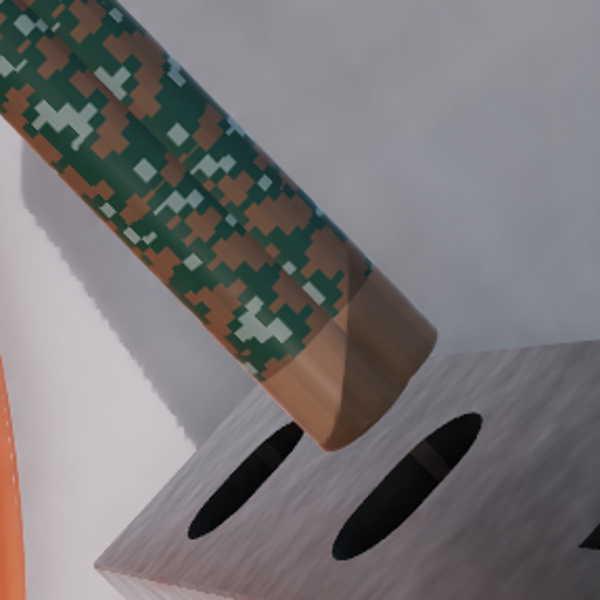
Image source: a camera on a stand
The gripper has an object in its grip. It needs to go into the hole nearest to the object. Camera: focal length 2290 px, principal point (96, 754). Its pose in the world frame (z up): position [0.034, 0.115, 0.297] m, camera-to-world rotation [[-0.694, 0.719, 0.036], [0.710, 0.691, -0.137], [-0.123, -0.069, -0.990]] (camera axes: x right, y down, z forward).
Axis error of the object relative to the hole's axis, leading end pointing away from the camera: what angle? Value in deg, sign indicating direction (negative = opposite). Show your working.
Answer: If it were straight, the object would be seen about 76° from end-on
It's seen about 77° from end-on
Its tail end leans 77 - 76 = 1° away from the camera, so its leading end points toward the camera
So: -1
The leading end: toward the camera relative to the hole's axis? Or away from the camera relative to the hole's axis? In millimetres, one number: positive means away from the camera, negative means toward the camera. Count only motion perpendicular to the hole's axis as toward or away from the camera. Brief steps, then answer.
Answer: Leading end at (385, 395), hole at (406, 486)
Gap along the axis ≈ 7.1 mm
Pushed straight in, it lands at (442, 455)
Its miss has a component of 2.7 px toward the camera
Scale that way ≈ 3.32 px/mm
Offset = 2.7 / 3.32 = 0.8 mm
So: -0.8
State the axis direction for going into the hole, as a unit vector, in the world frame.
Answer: [0.00, 0.92, -0.39]
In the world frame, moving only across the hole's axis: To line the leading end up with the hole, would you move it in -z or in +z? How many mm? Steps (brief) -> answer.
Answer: Move right ≈ -3.9 mm, along [-0.99, 0.06, 0.14]
Move away from the camera ≈ 0.8 mm, along [-0.16, -0.39, -0.91]
z: -3.9 × 0.14 + 0.8 × -0.91 = -1.3 mm
So: -z, 1.3 mm
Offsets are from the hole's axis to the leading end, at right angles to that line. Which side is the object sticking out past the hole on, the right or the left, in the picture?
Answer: right
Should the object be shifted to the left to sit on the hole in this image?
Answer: Yes
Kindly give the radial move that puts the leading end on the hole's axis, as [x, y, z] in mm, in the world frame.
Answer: [3.7, -0.6, -1.3]
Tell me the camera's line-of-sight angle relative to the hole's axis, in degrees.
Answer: 74 deg
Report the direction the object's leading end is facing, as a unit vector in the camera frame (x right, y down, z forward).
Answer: [0.71, 0.66, 0.25]
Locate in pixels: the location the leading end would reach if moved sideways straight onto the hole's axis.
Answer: (348, 426)
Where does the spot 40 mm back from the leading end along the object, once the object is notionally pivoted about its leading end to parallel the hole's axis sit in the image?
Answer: (39, 30)
